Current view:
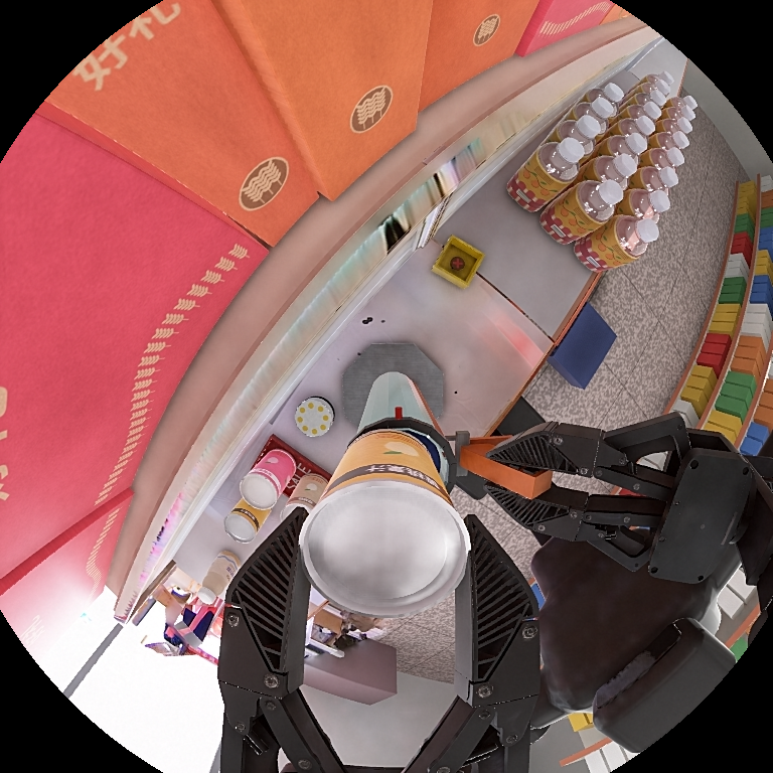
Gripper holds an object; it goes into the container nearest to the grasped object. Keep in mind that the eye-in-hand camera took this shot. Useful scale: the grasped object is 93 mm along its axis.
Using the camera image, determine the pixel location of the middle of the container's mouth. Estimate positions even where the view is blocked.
(399, 475)

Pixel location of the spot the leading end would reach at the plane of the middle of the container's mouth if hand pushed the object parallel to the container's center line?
(387, 469)

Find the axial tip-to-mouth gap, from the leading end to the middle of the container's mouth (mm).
8.8 mm

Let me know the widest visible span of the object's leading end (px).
96 px

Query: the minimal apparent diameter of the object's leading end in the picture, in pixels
89 px

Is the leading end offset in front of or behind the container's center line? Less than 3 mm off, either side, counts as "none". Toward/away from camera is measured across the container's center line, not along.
in front

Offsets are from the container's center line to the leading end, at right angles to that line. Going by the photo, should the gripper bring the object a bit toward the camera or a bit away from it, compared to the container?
A bit away from the camera, 4.4 mm.

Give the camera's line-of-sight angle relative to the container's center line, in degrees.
26°

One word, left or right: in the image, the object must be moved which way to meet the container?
right

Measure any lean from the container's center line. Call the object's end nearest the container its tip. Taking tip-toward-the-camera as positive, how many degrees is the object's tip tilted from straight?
-7 degrees

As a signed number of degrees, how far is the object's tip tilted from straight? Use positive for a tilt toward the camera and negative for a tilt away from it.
-7°

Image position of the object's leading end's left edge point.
(339, 476)

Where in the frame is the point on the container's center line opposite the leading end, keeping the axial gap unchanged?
(399, 481)

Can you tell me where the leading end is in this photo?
(387, 475)
